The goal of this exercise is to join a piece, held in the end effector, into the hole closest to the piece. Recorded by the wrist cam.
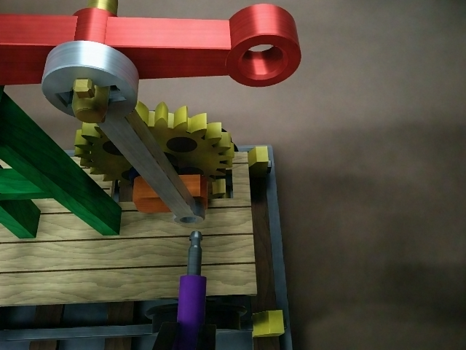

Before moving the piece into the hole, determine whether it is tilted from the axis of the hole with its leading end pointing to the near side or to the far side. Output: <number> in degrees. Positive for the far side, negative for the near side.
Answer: -2.3
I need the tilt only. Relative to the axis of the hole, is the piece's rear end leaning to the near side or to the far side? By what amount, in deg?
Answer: far side, 2.3 degrees
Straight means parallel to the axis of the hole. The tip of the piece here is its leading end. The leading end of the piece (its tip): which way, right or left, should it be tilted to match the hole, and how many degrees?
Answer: Left, 3.5°
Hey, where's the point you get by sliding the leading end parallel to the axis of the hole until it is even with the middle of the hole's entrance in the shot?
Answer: (196,218)
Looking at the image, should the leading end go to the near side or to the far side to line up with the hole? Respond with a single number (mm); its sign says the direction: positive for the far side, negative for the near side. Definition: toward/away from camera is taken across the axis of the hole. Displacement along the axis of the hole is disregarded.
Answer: 2
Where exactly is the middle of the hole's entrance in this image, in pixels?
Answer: (188,219)
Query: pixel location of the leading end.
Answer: (196,232)
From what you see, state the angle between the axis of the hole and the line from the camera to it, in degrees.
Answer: 71.1 degrees
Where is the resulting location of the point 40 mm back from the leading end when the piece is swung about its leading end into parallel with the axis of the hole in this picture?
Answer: (196,327)
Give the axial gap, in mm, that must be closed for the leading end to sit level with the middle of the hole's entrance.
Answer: 6 mm
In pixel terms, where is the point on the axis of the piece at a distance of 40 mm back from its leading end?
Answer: (190,328)
